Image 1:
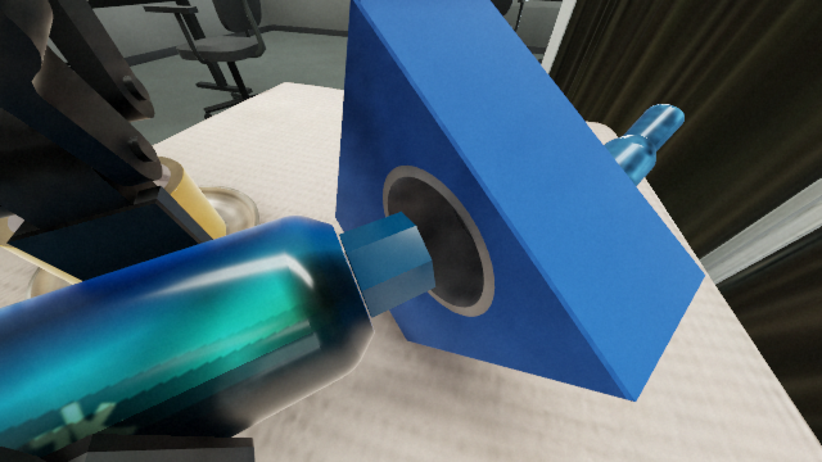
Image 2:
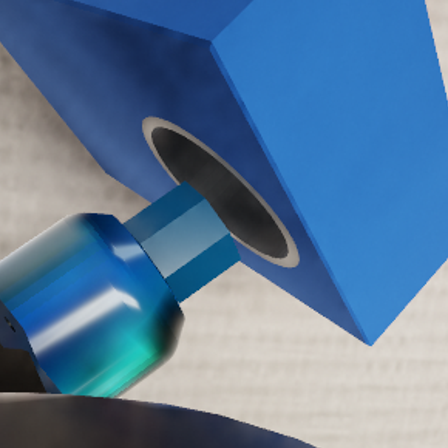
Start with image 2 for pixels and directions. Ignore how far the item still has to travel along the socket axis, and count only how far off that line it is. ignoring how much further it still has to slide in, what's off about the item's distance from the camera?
it's too close
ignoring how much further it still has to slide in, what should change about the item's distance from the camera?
make it farther
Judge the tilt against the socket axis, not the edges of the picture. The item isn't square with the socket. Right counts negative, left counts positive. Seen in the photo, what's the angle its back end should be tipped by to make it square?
-11°
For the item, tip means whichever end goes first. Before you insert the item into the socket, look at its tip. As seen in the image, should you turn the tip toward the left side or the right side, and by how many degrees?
The left side, 11 degrees
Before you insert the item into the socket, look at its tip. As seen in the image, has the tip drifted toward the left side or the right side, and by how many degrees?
The right side, 11 degrees
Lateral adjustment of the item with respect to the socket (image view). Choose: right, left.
Left
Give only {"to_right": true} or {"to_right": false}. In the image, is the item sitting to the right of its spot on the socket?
{"to_right": true}
